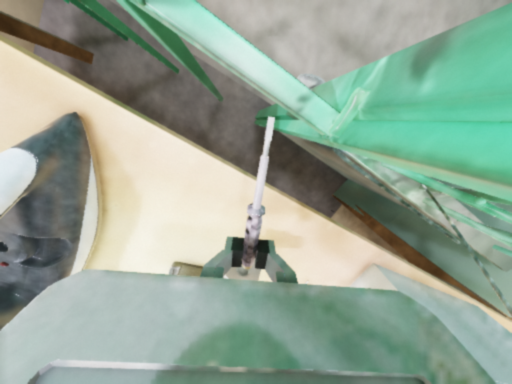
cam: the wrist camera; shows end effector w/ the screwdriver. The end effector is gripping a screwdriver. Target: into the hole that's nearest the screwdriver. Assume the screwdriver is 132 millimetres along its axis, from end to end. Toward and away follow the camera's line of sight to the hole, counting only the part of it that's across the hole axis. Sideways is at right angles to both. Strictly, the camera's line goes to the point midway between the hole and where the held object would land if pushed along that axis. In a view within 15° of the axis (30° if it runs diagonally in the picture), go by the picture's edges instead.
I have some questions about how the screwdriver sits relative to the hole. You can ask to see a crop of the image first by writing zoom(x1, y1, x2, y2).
zoom(190, 200, 290, 300)
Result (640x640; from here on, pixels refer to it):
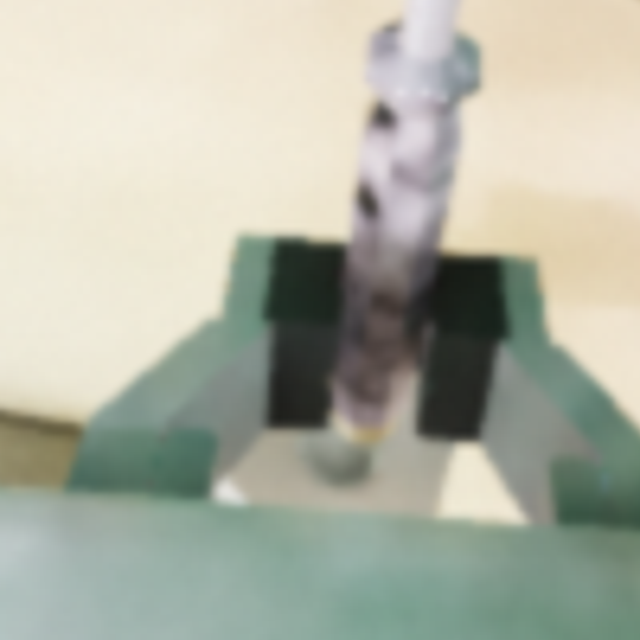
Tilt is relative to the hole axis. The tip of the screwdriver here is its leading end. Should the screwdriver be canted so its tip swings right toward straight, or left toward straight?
Left
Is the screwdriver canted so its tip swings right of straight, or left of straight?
Right
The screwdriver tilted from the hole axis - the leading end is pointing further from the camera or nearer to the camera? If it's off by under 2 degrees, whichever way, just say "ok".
nearer
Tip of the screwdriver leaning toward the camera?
Yes
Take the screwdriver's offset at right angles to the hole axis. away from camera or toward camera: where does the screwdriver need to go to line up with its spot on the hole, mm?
away from camera, 6 mm
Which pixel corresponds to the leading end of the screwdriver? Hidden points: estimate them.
(364, 413)
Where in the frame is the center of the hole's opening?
(341, 440)
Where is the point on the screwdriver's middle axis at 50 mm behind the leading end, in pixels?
(401, 194)
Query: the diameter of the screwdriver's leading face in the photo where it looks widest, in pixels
68 px
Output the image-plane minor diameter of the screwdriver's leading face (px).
65 px
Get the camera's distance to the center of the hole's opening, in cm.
20.1 cm
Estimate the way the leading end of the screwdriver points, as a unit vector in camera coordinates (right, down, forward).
[-0.12, 0.78, 0.61]
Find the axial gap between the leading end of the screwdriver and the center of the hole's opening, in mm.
26 mm
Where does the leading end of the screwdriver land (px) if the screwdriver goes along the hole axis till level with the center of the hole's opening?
(334, 481)
